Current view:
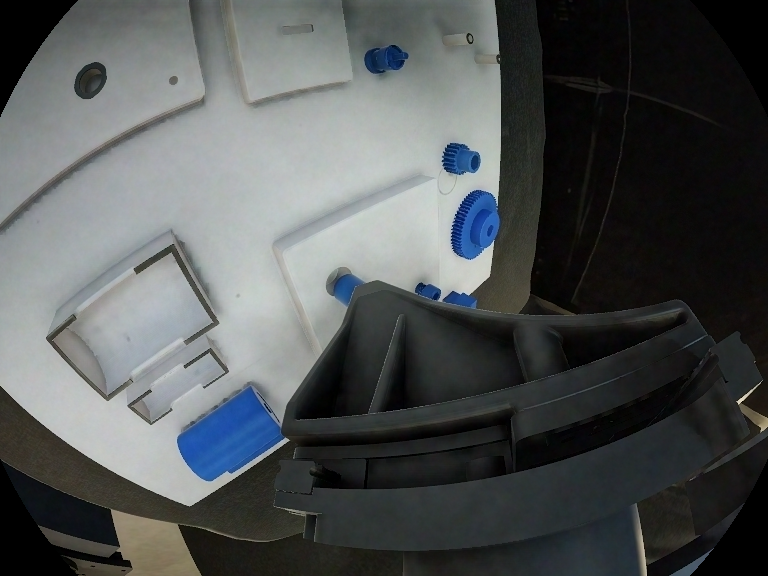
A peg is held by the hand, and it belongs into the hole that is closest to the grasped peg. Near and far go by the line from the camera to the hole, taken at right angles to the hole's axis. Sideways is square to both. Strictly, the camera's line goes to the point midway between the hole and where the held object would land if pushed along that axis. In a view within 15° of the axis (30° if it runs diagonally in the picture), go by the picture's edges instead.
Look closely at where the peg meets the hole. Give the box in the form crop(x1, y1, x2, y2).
crop(280, 230, 380, 330)
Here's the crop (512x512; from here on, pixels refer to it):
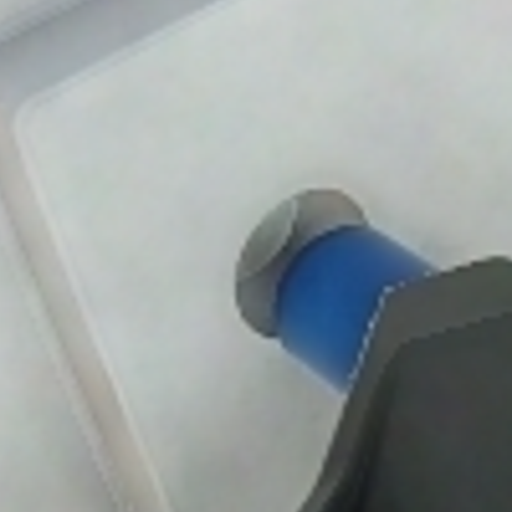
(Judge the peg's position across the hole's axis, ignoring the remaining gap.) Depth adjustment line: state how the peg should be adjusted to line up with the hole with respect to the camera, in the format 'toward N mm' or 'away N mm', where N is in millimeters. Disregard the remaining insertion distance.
toward 3.3 mm
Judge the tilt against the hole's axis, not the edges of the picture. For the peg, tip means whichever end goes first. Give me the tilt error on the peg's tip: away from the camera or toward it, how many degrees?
Away from the camera, 11°
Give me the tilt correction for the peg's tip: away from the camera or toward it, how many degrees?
Toward the camera, 11°
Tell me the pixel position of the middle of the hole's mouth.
[304, 265]
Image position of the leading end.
[341, 298]
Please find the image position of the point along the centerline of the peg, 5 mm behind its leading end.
[365, 314]
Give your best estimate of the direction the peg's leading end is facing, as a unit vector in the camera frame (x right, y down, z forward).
[-0.57, -0.33, 0.75]
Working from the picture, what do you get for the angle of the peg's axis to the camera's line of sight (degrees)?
35
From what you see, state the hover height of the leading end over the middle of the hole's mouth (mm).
3.7
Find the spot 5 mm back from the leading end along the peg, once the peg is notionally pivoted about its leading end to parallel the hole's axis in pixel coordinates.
[370, 319]
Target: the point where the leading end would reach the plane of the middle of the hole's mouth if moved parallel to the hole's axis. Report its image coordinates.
[320, 283]
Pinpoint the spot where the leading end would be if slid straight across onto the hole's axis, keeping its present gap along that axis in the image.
[325, 280]
